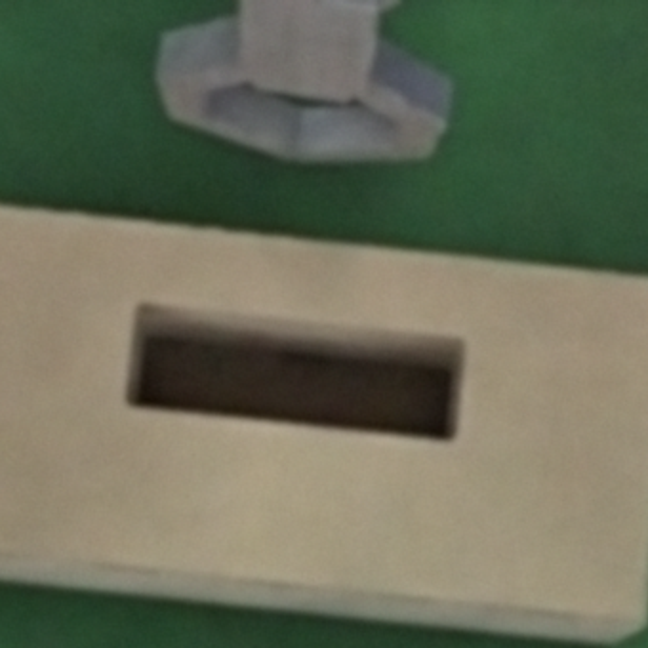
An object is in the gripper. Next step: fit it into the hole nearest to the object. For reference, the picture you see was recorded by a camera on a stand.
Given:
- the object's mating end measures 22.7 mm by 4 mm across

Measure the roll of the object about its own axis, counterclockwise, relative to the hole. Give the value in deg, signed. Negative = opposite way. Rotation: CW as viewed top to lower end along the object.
-3
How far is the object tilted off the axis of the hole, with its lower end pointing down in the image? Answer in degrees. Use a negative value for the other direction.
6
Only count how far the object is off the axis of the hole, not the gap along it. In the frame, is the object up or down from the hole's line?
It's up from the line in the frame.
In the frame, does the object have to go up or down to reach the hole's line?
It has to go down in the frame.
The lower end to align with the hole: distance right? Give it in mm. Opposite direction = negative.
-0.2
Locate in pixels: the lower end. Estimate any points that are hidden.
[299, 138]
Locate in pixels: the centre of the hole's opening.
[296, 372]
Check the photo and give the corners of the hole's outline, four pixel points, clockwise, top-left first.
[135, 301], [467, 338], [456, 442], [123, 406]
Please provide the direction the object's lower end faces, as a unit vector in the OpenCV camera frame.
[-0.08, 0.15, 0.99]
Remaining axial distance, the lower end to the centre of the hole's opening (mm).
Can't tell exactly when looking along the axis: probably 0 to 26 mm. A side view would settle it.
